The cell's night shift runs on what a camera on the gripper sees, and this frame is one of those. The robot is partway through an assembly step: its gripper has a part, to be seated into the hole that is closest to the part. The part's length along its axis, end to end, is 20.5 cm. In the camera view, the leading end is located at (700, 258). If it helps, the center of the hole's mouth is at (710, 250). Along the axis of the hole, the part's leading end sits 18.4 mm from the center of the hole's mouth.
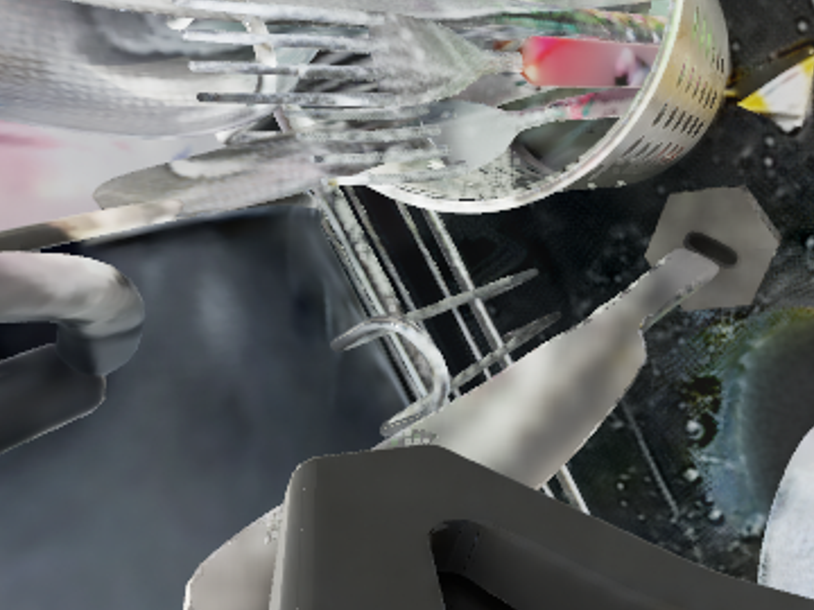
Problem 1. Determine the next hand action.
It's lined up and straight, so push it straight in.

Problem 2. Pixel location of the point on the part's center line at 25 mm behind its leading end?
(688, 268)

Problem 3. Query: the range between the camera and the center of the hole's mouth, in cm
26.2 cm

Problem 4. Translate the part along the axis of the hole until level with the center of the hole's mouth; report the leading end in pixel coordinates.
(706, 252)
